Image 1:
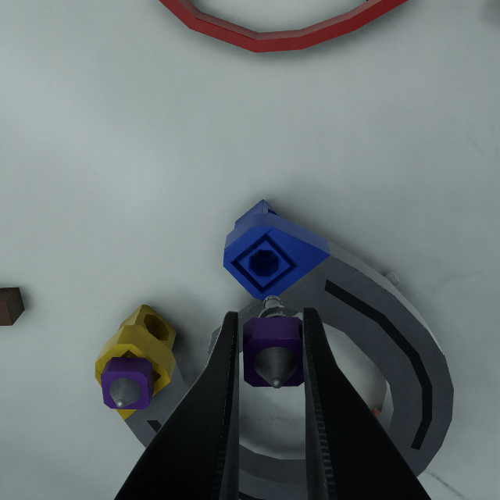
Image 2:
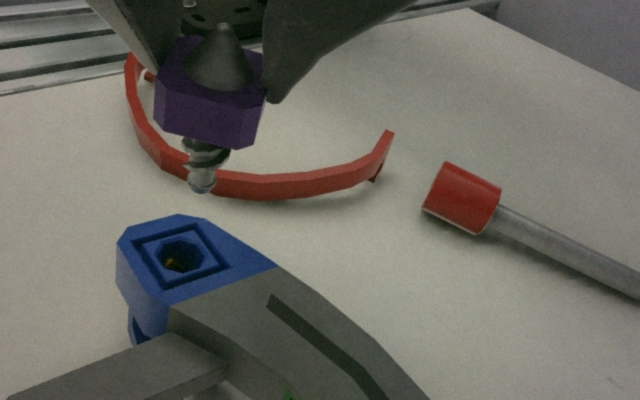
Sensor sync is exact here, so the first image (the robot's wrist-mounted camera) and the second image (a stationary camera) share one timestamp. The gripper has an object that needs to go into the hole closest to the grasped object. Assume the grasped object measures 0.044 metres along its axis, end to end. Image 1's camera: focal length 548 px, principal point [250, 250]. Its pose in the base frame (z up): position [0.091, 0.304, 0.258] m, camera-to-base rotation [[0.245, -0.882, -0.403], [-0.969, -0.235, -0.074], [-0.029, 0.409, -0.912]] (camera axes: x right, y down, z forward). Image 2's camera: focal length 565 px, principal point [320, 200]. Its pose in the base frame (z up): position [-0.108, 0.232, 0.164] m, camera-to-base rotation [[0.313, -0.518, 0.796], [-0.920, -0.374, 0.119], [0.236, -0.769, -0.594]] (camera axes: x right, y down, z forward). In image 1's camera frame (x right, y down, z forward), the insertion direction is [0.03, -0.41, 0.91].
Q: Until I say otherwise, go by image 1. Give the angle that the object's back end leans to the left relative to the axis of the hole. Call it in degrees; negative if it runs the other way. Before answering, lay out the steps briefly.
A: Leading end at [272, 300]
30 mm back along its center line: [275, 354]
If it were straight, that would be at [272, 345]
The difference has a component of 2.5 px to the right
At about 3.05 px/mm, that's 2.5 / 3.05 = 0.8 mm
Its back end leans asin(0.8 / 30) = 2° that way, so its leading end points to the left
Final answer: -2
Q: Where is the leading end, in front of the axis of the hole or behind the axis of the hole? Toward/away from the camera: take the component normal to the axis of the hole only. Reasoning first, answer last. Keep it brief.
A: Image 1: leading end at [272, 300], hole at [264, 264]
Image 2: leading end at [200, 187], hole at [181, 254]
Let g be the gap along the axis, d the offset away from image 1's camera, and s the offset to the right in image 1
s ≈ 3.0 mm
In image 1 it looks 13.4 mm out along the axis: 0.43 g + 0.9 d - 0.01 s = 13.4
In image 2 it looks 16.6 mm out along the axis: 0.71 g - 0.69 d - 0.12 s = 16.6
Solving: g = 26.2 mm, d = 2.4 mm
Final answer: behind
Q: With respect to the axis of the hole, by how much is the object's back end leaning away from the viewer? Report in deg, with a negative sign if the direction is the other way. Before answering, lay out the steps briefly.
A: If it were straight, the object would be seen about 29° from end-on
It's seen about 37° from end-on
Its back end leans 37 - 29 = 8° away from the viewer, so its leading end points toward the viewer
Final answer: 8
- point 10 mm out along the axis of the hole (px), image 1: [264, 275]
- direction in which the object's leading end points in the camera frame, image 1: [0.00, -0.52, 0.85]
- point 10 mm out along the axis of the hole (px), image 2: [184, 227]
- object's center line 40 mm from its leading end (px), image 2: [222, 44]
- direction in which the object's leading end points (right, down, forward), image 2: [-0.25, 0.68, 0.69]
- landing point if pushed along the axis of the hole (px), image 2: [189, 262]
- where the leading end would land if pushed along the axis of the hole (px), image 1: [271, 269]
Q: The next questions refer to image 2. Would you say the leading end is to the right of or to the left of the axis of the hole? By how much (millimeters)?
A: right, 2.6 mm
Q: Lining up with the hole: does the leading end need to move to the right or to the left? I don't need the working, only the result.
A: left
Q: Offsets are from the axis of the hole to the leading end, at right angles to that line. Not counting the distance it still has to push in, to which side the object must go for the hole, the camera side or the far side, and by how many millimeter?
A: To the far side, 2.8 mm.
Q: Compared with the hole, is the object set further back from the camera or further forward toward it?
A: Further forward
